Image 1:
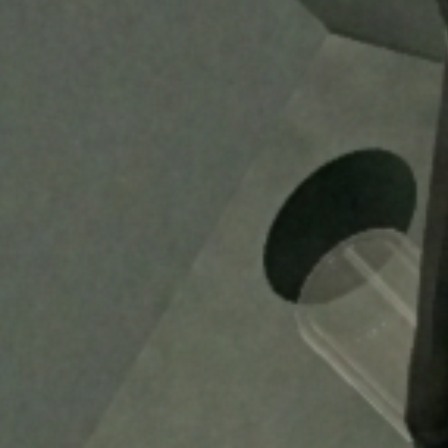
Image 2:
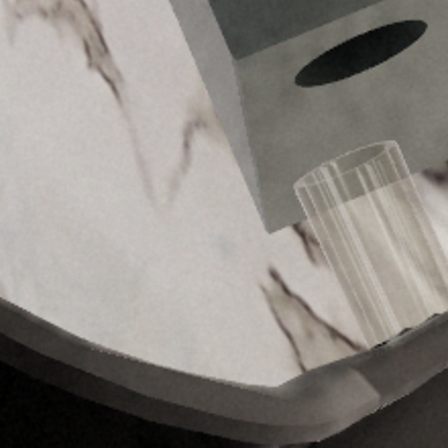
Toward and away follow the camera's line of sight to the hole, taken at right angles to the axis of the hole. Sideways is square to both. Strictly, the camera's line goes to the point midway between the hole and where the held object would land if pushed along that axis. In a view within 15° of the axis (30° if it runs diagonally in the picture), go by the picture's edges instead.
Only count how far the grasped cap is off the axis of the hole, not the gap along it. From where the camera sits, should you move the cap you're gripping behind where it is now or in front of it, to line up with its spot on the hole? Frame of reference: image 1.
Behind
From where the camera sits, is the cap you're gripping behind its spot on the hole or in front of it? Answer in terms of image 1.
In front
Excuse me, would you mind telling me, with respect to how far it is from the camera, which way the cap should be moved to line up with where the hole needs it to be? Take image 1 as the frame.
Farther from the camera
